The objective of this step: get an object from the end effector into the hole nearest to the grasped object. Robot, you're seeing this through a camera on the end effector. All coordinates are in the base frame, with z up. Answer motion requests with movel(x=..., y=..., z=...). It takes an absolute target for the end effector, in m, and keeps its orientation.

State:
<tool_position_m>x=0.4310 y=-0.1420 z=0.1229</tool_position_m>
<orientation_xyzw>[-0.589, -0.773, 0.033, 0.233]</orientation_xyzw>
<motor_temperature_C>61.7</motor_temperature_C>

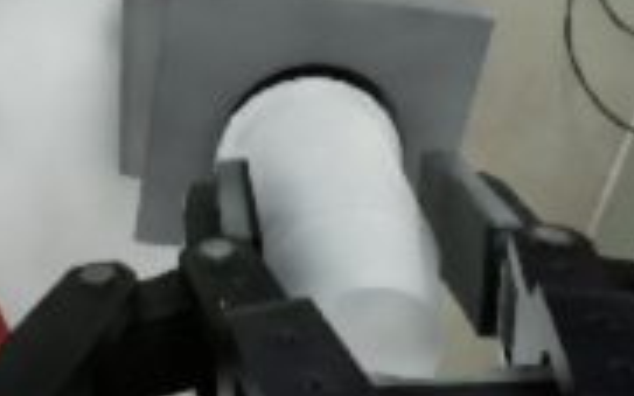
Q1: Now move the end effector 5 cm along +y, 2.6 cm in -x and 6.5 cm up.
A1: movel(x=0.4050, y=-0.0920, z=0.1879)
